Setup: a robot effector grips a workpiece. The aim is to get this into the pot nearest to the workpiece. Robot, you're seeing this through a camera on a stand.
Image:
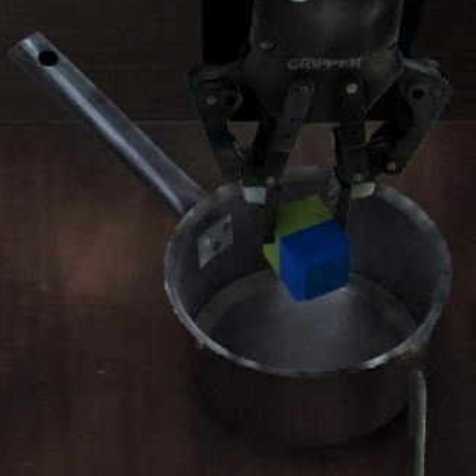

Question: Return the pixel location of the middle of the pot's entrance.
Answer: (306, 268)
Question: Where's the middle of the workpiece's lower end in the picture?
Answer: (307, 268)
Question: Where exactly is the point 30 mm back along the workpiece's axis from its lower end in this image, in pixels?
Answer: (307, 231)
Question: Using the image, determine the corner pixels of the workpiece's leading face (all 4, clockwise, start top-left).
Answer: (263, 253), (316, 233), (351, 284), (297, 304)
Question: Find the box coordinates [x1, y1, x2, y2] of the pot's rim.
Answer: [171, 172, 443, 371]
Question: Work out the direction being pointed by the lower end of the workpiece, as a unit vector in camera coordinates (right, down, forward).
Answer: [0.09, 0.67, 0.73]
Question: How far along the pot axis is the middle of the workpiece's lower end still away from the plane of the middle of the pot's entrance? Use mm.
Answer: 9 mm
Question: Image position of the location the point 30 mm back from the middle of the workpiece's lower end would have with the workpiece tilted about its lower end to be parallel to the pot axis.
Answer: (307, 230)
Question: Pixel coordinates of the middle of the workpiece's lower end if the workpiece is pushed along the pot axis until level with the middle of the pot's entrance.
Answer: (306, 279)
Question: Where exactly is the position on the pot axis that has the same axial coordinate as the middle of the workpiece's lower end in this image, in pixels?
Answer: (307, 257)
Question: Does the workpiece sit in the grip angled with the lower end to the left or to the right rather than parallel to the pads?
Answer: Right
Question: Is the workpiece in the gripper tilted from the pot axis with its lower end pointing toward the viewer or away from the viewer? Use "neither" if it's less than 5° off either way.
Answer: neither
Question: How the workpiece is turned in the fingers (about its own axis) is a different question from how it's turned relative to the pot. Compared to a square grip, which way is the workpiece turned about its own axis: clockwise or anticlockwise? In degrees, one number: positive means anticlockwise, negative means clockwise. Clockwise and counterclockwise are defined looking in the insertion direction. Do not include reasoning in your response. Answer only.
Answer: 16.0
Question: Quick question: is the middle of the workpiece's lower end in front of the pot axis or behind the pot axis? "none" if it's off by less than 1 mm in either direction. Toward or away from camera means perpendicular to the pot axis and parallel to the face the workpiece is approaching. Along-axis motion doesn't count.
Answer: In front
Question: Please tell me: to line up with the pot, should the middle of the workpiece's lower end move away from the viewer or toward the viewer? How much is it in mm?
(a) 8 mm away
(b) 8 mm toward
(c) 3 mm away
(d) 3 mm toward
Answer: a
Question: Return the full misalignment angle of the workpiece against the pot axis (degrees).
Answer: 1.2°
